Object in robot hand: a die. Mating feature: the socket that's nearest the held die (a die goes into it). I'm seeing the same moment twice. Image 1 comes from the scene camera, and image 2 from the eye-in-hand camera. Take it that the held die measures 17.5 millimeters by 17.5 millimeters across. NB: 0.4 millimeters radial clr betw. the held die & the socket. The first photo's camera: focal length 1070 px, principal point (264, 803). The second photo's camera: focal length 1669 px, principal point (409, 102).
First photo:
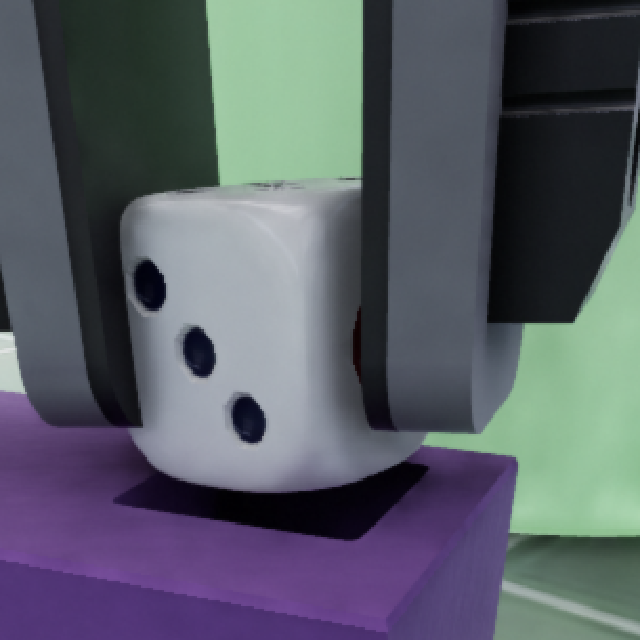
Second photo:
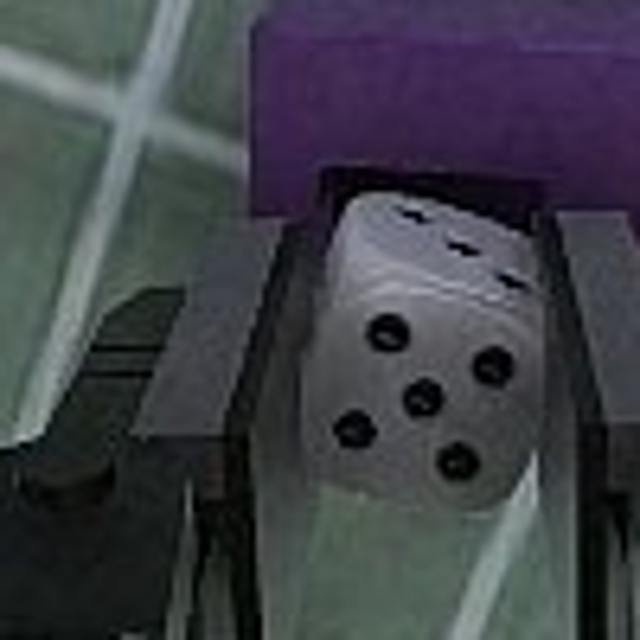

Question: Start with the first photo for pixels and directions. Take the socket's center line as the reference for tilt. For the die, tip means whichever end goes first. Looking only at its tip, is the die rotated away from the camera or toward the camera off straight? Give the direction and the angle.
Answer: Toward the camera, 1.9°
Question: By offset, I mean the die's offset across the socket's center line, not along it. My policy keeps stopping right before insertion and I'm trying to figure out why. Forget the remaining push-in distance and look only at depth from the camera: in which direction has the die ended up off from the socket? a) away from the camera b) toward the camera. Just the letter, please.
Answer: a
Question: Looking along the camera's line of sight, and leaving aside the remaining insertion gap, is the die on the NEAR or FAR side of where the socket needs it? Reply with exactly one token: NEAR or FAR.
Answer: FAR
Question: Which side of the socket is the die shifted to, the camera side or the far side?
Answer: The far side, 1.4 mm.
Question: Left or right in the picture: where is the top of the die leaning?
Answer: Left
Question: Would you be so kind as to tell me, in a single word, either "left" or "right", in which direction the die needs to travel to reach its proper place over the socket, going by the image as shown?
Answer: left
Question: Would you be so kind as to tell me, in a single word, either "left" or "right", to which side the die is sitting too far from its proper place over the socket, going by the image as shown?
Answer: right
